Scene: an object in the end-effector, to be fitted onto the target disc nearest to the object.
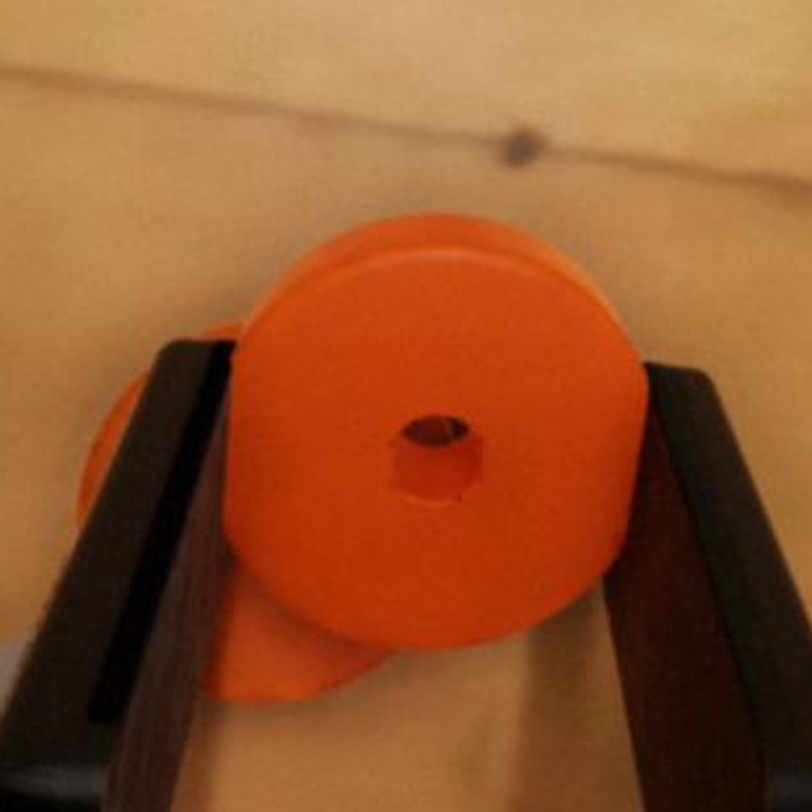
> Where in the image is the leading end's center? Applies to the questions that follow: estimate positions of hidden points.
(434, 406)
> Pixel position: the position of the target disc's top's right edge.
(466, 505)
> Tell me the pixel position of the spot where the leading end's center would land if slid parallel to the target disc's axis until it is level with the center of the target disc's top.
(426, 379)
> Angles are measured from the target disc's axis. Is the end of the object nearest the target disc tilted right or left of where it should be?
right
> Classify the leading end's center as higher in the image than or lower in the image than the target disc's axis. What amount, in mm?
higher, 13 mm
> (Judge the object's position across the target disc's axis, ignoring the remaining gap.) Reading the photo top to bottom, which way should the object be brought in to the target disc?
Toward the bottom
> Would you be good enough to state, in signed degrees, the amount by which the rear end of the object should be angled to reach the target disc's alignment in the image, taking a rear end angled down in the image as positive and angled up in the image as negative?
-15°
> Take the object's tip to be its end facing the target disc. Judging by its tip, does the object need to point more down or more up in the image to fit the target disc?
down
